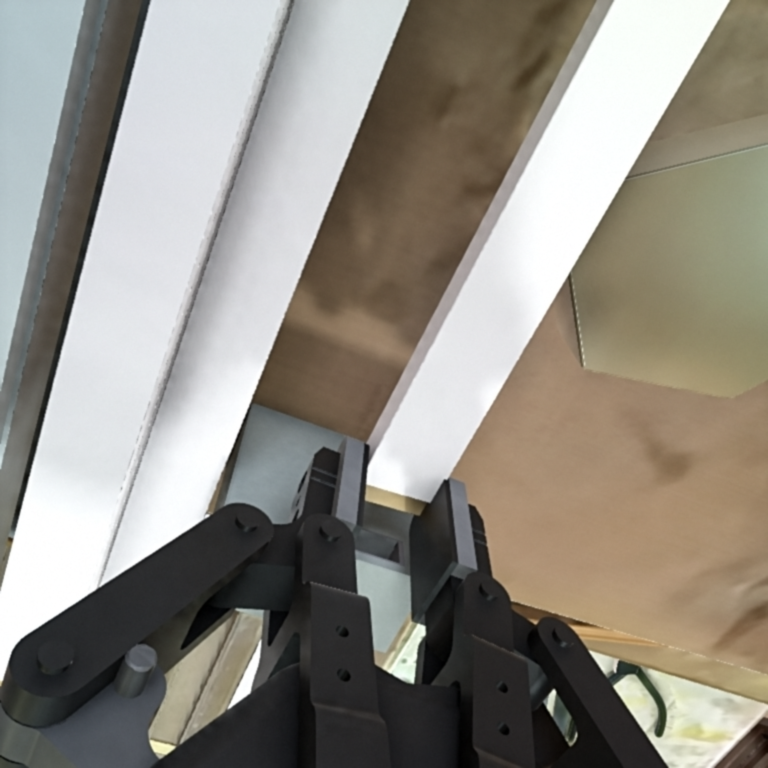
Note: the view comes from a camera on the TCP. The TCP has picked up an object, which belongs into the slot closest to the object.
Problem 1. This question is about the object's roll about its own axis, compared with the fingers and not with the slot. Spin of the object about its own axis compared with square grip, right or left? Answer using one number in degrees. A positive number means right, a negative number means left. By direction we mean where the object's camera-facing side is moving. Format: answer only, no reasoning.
8
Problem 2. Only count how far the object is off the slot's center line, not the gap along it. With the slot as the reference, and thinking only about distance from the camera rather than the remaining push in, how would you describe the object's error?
Closer to the camera than the target
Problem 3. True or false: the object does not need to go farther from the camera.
False
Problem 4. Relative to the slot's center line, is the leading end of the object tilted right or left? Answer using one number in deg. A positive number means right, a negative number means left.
-1
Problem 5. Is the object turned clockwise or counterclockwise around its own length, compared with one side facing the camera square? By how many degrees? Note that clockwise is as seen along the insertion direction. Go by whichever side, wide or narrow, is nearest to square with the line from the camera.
25° counterclockwise
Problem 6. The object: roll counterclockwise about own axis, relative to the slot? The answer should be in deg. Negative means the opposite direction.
6
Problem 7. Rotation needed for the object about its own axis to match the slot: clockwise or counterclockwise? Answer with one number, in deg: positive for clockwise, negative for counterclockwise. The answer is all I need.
6
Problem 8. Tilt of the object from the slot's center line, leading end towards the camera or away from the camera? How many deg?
2° towards
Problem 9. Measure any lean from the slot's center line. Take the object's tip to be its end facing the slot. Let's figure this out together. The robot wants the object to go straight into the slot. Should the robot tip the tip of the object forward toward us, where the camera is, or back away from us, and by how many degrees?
Back away from us, 2 degrees.
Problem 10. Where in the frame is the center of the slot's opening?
[362, 540]
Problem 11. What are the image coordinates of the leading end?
[384, 501]
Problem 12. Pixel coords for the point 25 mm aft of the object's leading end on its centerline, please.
[423, 430]
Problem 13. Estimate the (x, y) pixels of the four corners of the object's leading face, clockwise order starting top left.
[347, 485], [418, 506], [421, 517], [348, 496]
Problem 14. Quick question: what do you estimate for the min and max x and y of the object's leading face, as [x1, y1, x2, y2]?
[347, 485, 421, 517]
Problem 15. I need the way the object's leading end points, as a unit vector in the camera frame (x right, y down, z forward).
[-0.42, 0.82, 0.39]
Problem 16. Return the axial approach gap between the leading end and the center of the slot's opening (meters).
0.0165
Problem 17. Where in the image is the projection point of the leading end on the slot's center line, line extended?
[385, 498]
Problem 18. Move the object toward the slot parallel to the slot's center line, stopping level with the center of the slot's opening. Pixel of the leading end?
[361, 544]
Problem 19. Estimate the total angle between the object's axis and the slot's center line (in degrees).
2
